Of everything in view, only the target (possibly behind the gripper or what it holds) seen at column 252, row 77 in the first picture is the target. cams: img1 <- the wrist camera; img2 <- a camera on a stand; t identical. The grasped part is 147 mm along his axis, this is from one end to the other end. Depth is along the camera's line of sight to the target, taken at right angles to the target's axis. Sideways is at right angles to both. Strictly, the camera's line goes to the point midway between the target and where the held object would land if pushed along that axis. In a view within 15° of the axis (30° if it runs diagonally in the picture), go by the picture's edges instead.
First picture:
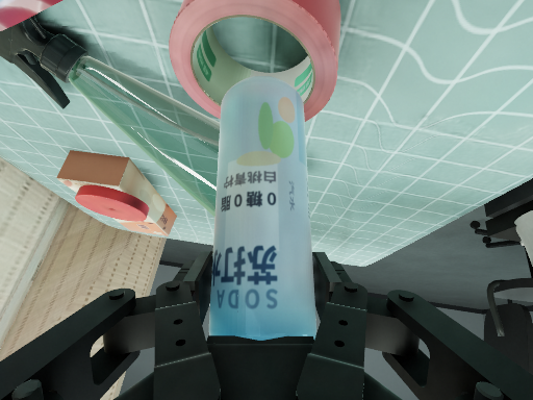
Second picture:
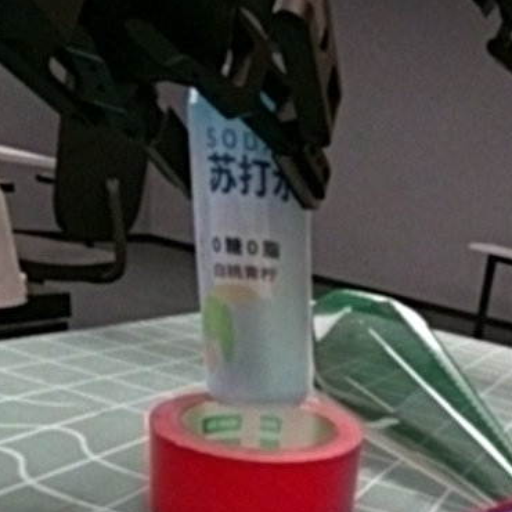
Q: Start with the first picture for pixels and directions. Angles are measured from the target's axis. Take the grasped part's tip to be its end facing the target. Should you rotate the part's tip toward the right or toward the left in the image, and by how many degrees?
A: Toward the right, 10°
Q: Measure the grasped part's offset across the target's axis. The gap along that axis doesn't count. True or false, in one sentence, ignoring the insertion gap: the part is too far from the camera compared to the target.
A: True, it is too far from the camera.
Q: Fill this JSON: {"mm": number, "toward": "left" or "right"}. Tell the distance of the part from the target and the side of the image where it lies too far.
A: {"mm": 8.8, "toward": "right"}
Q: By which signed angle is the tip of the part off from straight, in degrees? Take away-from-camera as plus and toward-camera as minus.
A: -4°
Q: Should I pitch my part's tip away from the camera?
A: Yes.
